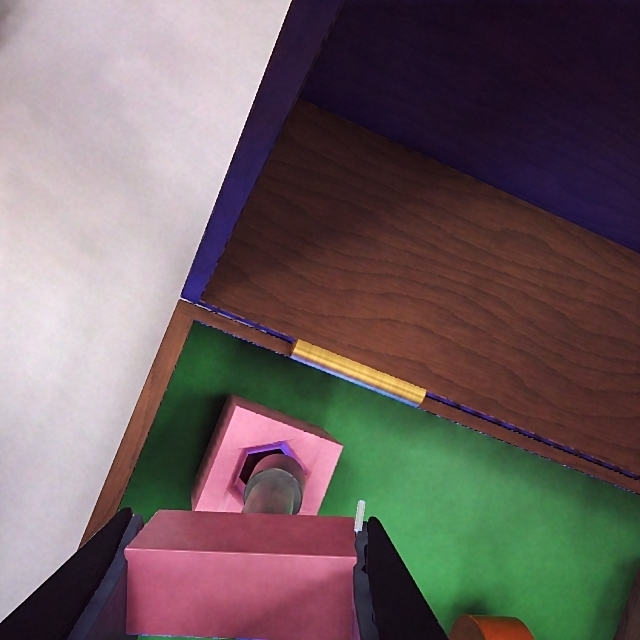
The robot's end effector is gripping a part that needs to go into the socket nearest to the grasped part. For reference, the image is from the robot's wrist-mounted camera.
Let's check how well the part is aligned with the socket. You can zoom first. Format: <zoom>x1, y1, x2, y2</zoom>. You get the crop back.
<zoom>180, 360, 390, 570</zoom>
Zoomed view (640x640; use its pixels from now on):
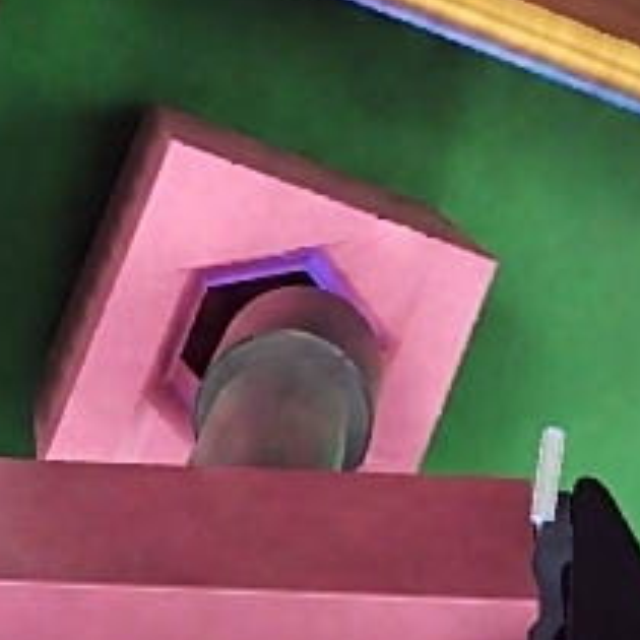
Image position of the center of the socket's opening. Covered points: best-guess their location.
x=272, y=369
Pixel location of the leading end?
x=300, y=367
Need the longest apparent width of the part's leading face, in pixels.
166 px
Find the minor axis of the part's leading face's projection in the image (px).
163 px
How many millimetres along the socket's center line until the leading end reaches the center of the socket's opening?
Unclear when looking along the axis: probably 4 to 22 mm. A side view would help.
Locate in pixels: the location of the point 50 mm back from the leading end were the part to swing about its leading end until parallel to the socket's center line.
x=434, y=601
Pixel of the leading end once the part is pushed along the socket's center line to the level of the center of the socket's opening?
x=285, y=339
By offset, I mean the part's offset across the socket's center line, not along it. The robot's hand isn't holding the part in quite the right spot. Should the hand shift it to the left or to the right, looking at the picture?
It should shift it to the left.
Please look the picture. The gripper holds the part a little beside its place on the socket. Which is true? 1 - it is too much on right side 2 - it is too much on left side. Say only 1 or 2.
1
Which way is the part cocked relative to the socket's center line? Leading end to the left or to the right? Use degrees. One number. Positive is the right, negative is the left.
12.0
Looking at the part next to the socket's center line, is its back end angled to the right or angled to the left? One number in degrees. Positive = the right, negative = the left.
-12.0
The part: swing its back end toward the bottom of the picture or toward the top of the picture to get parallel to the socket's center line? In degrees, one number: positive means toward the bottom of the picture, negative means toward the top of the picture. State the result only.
-0.8
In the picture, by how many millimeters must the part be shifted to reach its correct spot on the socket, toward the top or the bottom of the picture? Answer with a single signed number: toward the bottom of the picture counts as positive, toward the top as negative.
+2 mm
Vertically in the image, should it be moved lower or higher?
Lower
